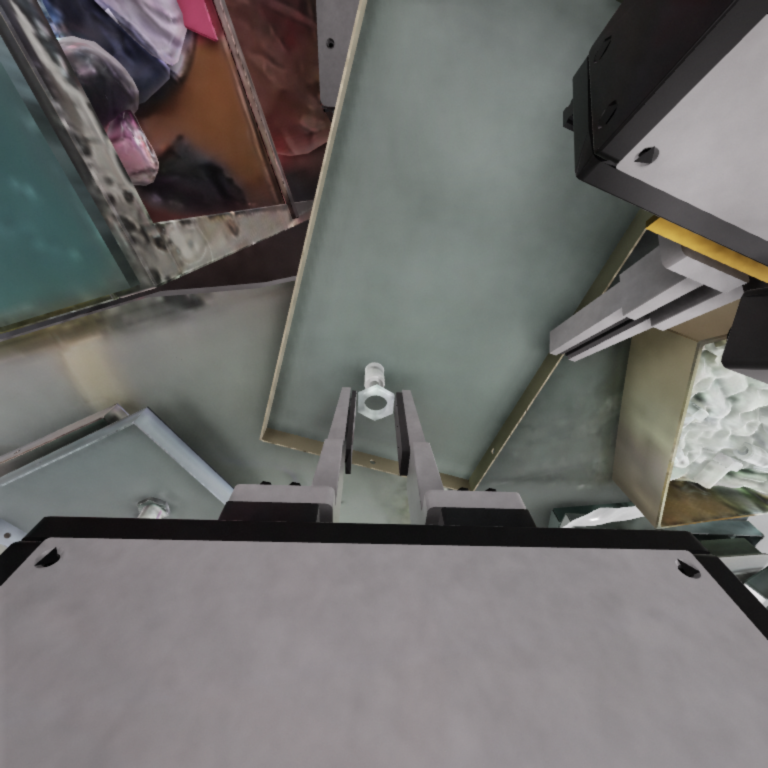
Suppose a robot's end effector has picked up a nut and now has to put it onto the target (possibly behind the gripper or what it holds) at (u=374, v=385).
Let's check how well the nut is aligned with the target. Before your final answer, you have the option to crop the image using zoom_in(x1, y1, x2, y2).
zoom_in(320, 350, 420, 450)
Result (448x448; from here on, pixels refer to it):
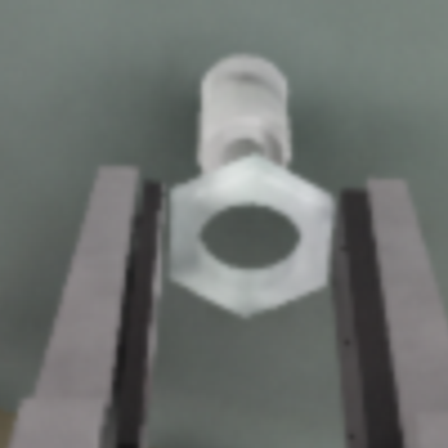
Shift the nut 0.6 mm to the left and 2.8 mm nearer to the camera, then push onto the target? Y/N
No. That move goes the wrong way. Tilt the nut's tail end 3.3 degrees nearer to the camera, pivoting on its leading end. Move the nut 0.6 mm to the left and 2.8 mm further from the camera. Then guide it straight on.
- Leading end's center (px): (250, 228)
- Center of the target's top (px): (244, 159)
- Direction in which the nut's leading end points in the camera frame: [-0.01, -0.53, 0.85]
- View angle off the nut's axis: 34.9 degrees
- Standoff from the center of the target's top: 20.5 mm
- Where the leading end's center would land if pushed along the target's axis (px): (249, 138)
